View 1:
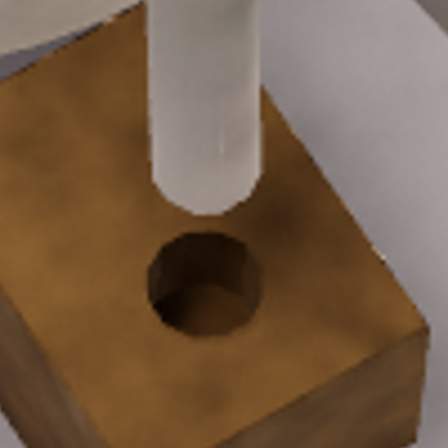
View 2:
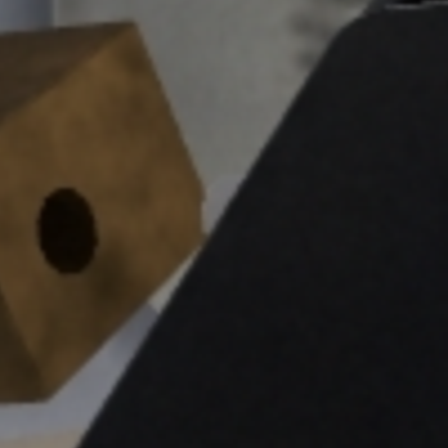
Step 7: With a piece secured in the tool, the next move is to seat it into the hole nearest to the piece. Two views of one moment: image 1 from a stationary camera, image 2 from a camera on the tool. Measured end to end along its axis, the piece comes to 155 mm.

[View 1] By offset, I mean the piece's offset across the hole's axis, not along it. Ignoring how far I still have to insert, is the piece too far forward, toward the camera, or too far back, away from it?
It's too far back.

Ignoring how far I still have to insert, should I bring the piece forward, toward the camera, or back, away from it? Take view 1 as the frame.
I should bring it forward.

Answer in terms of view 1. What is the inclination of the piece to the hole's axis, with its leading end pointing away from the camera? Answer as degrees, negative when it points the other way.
-2

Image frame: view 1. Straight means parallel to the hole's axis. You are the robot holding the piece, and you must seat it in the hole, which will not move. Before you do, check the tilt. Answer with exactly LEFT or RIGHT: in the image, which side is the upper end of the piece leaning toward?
LEFT

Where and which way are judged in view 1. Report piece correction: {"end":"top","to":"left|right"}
{"end":"top","to":"right"}
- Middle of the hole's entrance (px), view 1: (205, 284)
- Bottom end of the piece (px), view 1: (206, 172)
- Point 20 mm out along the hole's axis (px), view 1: (212, 175)
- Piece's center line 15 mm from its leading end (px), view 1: (204, 79)
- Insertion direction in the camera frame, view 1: [0.08, 0.39, 0.92]
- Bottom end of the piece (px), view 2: (218, 218)
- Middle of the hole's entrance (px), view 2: (67, 231)
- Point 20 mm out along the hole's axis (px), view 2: (257, 215)
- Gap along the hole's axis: 14 mm
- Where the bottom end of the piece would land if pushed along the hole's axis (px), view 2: (86, 229)
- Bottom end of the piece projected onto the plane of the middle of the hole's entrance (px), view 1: (201, 250)
